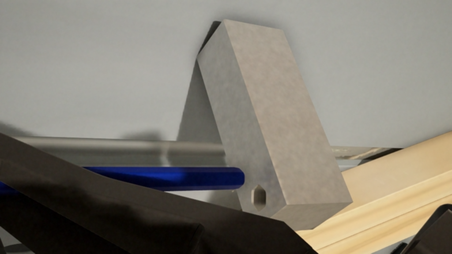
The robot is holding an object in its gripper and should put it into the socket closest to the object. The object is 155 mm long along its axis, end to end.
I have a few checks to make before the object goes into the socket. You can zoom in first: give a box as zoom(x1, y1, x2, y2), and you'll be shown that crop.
zoom(160, 120, 280, 240)
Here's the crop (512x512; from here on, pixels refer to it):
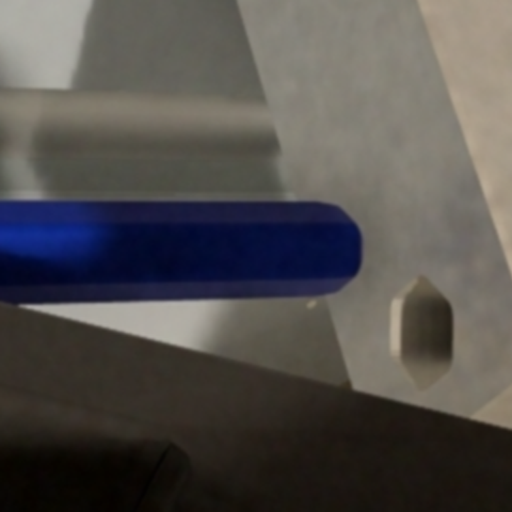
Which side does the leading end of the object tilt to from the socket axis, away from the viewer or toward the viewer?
Away
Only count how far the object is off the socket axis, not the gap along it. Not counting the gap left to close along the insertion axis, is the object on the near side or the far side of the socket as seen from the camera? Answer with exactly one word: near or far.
far
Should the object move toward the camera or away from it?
toward
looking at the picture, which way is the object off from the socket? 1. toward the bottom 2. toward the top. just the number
2
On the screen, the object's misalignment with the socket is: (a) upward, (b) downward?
(a) upward
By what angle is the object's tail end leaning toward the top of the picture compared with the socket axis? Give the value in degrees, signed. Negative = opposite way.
-0.3
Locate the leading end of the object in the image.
(348, 248)
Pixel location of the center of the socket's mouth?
(421, 333)
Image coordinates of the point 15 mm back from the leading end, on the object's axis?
(167, 250)
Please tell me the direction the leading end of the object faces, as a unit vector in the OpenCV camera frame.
[0.82, 0.05, 0.57]
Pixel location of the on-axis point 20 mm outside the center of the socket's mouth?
(176, 340)
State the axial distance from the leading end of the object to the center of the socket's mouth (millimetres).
5.0
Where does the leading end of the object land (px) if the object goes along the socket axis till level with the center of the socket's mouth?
(406, 248)
